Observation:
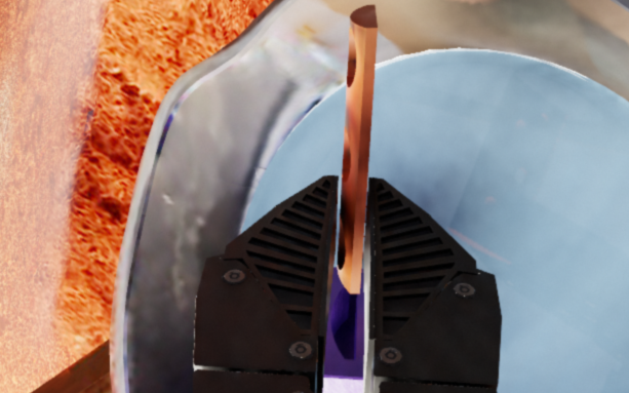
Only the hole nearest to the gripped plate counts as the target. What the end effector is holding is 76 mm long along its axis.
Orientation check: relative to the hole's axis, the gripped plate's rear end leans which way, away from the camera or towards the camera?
away
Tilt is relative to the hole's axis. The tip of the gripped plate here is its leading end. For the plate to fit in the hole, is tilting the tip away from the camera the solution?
Yes
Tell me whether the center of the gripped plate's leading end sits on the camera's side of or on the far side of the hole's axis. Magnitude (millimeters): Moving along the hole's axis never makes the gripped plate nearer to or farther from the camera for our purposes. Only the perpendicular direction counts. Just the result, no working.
2 mm to the camera's side
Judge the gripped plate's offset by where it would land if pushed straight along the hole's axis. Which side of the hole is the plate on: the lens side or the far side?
the lens side
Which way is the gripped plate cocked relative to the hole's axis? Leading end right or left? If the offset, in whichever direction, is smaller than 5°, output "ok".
ok
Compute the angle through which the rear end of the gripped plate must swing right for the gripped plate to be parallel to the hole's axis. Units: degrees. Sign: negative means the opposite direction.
1
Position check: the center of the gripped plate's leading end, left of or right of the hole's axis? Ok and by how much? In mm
0 mm
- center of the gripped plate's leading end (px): (348, 263)
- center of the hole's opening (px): (344, 316)
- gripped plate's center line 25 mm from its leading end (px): (352, 188)
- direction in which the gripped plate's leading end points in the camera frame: [-0.03, 0.93, 0.36]
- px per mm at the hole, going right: 3.0
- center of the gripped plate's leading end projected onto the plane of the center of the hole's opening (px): (344, 322)
